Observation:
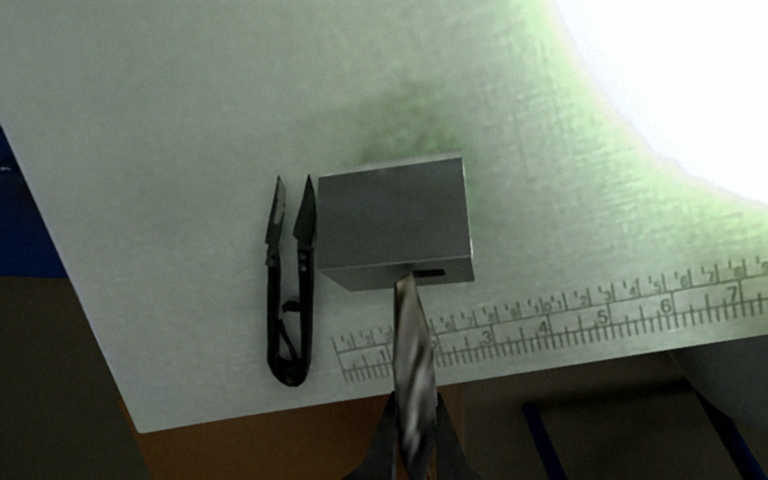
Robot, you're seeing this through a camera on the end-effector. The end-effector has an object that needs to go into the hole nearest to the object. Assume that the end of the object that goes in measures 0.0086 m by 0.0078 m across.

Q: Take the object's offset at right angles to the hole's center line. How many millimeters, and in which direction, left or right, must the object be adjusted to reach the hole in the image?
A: 6.1 mm, right

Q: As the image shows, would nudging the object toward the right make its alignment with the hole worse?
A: No

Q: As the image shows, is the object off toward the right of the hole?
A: No

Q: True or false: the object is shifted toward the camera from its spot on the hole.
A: True

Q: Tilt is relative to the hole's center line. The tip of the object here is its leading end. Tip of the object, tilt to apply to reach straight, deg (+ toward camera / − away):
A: -13.7°

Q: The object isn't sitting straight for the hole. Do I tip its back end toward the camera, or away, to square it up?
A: Toward
